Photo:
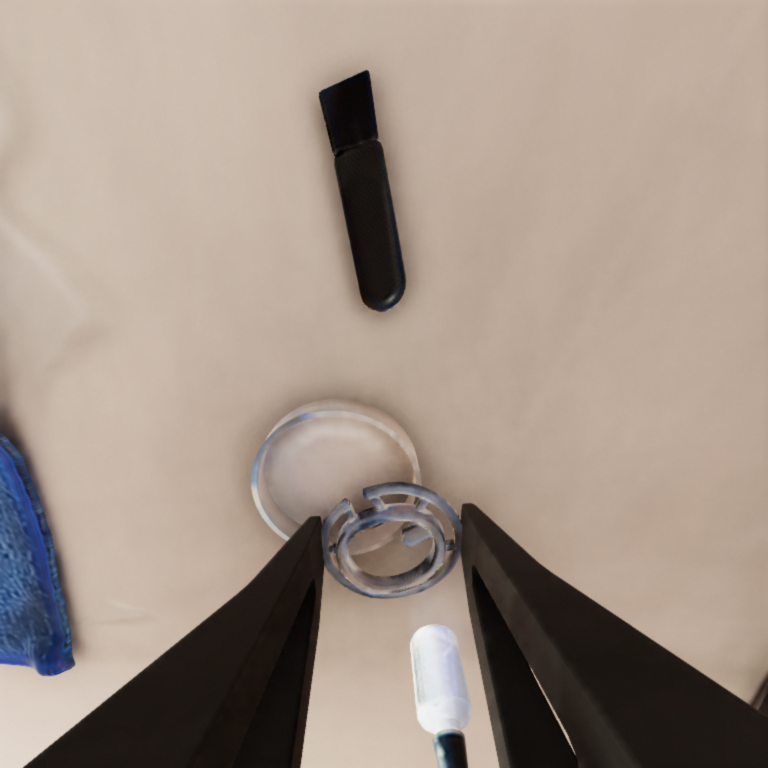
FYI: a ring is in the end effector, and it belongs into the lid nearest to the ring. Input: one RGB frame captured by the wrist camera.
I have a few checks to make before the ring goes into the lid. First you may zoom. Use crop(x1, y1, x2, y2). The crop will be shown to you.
crop(210, 388, 590, 768)
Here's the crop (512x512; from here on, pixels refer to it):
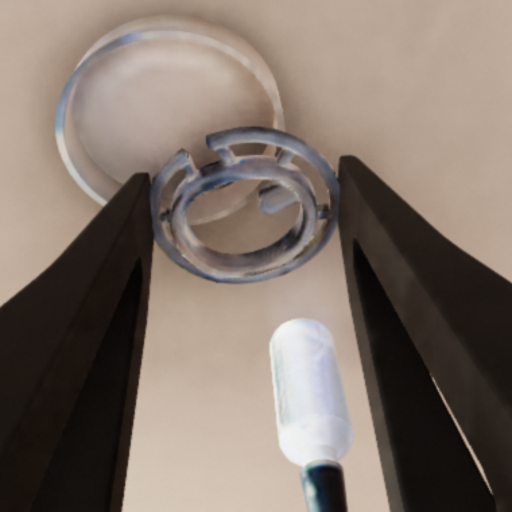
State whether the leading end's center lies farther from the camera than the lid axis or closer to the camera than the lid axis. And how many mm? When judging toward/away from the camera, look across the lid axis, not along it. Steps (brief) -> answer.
Leading end at (241,205), lid at (170,135)
Gap along the axis ≈ 8.6 mm
Pushed straight in, it lands at (240,176)
Its miss has a component of 36.8 px farther from the camera
Scale that way ≈ 3.98 px/mm
Offset = 36.8 / 3.98 = 9.2 mm
Final answer: Farther, 9.2 mm
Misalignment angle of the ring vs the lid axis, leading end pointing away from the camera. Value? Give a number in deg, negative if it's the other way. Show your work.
If it were straight, the ring would be seen about 41° from end-on
It's seen about 45° from end-on
Its rear end leans 45 - 41 = 4° farther from the camera, so its leading end points closer to the camera
Final answer: -4
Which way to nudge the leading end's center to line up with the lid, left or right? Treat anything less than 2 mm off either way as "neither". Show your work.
Leading end at (241,205), lid at (170,135)
Gap along the axis ≈ 8.6 mm
Pushed straight in, it lands at (240,176)
Its miss has a component of 72.7 px right
Scale that way ≈ 4.75 px/mm
Offset = 72.7 / 4.75 = 15.3 mm
Final answer: Left
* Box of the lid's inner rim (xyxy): [63, 37, 277, 221]
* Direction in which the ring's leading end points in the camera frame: [-0.01, -0.41, 0.91]
